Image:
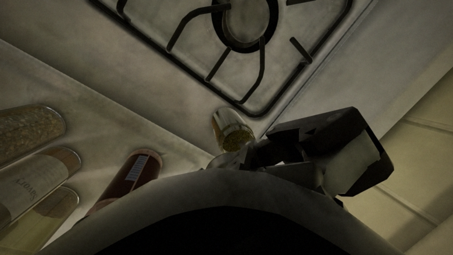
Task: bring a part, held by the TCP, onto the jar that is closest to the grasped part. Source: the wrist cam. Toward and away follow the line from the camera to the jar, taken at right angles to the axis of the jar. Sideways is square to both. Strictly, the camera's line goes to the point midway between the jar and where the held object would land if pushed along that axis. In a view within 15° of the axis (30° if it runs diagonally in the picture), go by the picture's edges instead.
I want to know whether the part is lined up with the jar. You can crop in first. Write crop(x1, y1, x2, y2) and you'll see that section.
crop(150, 90, 280, 220)
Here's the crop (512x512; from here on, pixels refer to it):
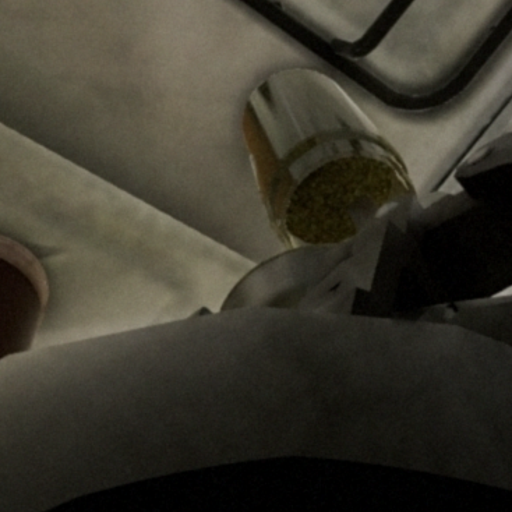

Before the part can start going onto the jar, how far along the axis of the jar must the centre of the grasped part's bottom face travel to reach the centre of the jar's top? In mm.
34.7 mm

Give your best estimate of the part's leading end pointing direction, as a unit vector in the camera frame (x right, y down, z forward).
[-0.18, -0.37, 0.91]

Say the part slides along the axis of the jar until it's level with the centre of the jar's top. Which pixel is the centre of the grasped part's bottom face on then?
x=289, y=251

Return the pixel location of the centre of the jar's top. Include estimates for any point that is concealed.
x=349, y=216

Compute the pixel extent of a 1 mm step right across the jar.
3.5

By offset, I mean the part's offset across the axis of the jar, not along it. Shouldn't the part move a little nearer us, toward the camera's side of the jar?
Yes

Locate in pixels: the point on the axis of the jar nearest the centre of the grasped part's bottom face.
x=387, y=285

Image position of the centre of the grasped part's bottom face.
x=313, y=327

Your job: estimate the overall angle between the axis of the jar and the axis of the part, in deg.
1

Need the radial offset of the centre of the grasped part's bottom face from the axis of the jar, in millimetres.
19.8
